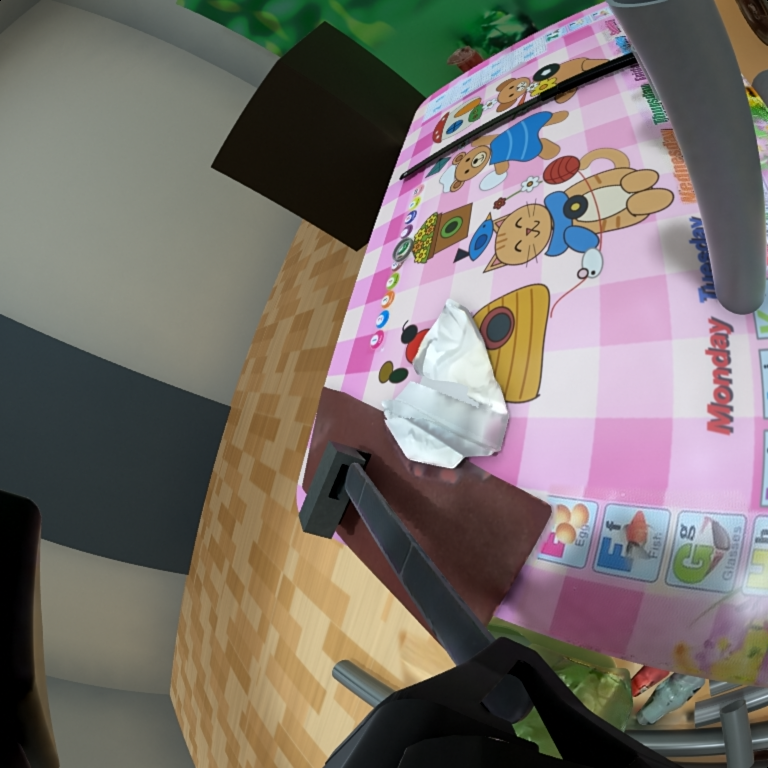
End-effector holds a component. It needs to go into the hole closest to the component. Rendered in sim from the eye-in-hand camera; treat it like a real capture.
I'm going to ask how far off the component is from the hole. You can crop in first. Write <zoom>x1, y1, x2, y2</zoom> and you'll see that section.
<zoom>290, 420, 410, 540</zoom>
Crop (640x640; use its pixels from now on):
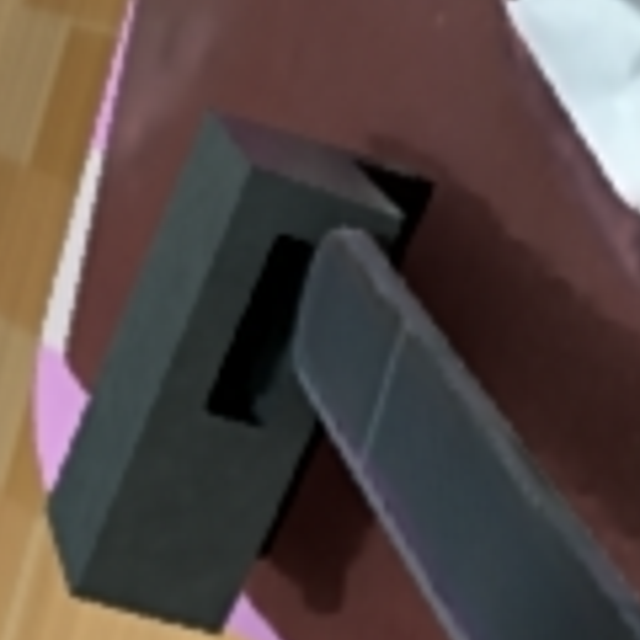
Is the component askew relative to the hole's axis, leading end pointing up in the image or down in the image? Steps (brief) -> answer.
Leading end at (317, 280)
50 mm back along its center line: (449, 483)
If it were straight, that would be at (441, 447)
The difference has a component of 38.1 px down in the image
At about 8.87 px/mm, that's 38.1 / 8.87 = 4.3 mm
Its rear end leans asin(4.3 / 50) = 5° that way, so its leading end points up in the image
Answer: Up
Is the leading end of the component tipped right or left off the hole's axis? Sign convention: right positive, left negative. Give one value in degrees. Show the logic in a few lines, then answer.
Leading end at (317, 280)
50 mm back along its center line: (449, 483)
If it were straight, that would be at (441, 447)
The difference has a component of 8.7 px right
At about 9.67 px/mm, that's 8.7 / 9.67 = 0.9 mm
Its rear end leans asin(0.9 / 50) = 1° that way, so its leading end points left
Answer: -1
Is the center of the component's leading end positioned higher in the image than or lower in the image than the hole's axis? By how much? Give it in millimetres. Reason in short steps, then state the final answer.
Leading end at (317, 280), hole at (271, 332)
Gap along the axis ≈ 0.9 mm
Pushed straight in, it lands at (316, 278)
Its miss has a component of 49.8 px up in the image
Scale that way ≈ 7.54 px/mm
Offset = 49.8 / 7.54 = 6.6 mm
Answer: 6.6 mm higher
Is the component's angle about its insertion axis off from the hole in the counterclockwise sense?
Yes.
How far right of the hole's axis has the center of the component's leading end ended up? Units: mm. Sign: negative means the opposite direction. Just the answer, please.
5.8
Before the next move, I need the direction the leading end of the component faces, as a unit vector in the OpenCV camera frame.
[-0.34, -0.20, 0.92]
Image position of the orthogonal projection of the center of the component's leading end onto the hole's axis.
(273, 335)
